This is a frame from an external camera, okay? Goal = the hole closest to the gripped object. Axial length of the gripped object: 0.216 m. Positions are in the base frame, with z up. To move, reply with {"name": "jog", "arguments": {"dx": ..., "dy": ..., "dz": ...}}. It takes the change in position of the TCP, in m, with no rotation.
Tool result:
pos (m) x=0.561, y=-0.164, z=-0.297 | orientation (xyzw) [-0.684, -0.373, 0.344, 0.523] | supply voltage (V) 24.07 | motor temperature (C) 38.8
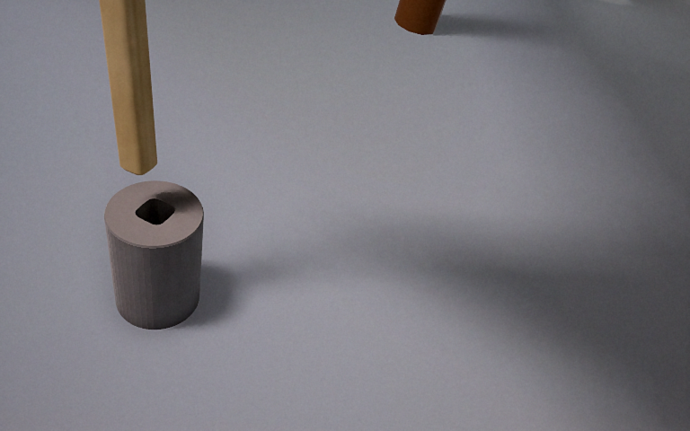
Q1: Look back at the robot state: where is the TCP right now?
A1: x=0.561, y=-0.164, z=-0.297
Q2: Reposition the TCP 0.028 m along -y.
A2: {"name": "jog", "arguments": {"dx": 0.000, "dy": -0.028, "dz": 0.000}}
